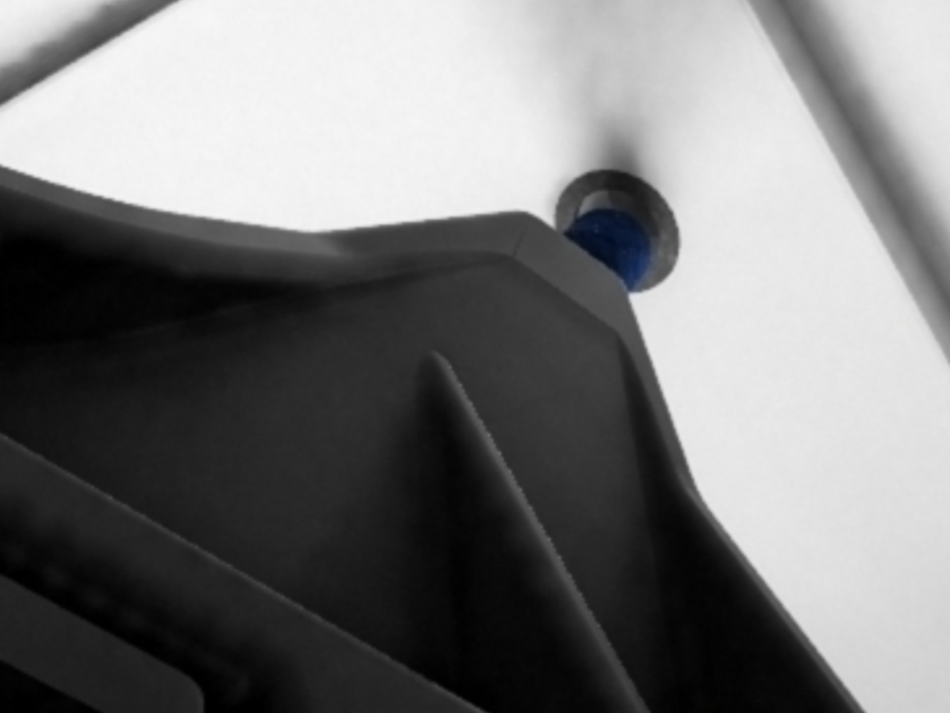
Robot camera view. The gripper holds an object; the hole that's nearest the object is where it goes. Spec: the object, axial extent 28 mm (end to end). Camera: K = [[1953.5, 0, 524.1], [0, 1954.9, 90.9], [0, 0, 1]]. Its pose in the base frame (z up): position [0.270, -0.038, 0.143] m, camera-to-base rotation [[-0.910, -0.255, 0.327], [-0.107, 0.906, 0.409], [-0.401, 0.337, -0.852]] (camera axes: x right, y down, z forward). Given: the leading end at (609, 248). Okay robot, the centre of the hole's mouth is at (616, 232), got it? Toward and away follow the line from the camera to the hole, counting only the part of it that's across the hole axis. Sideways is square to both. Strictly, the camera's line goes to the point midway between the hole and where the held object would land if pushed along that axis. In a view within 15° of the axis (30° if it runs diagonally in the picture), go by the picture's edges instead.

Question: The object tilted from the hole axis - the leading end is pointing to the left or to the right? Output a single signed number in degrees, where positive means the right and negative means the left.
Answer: -1

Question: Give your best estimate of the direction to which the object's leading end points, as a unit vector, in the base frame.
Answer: [0.08, 0.12, -0.99]

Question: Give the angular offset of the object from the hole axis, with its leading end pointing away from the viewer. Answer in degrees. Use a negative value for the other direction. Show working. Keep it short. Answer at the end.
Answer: Leading end at (609, 248)
10 mm back along its center line: (578, 284)
If it were straight, that would be at (568, 293)
The difference has a component of 12.9 px toward the viewer
At about 9.28 px/mm, that's 12.9 / 9.28 = 1.4 mm
Its tail end leans asin(1.4 / 10) = 8° that way, so its leading end points away from the viewer
So: 8

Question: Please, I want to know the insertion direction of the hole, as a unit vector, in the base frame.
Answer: [0.00, 0.00, -1.00]

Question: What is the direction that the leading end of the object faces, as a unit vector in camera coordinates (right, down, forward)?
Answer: [0.32, -0.25, 0.92]

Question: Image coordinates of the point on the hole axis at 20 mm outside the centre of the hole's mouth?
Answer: (532, 325)

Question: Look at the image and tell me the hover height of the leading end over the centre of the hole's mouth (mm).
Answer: 3.1 mm

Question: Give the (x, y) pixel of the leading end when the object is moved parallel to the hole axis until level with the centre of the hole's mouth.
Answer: (620, 235)
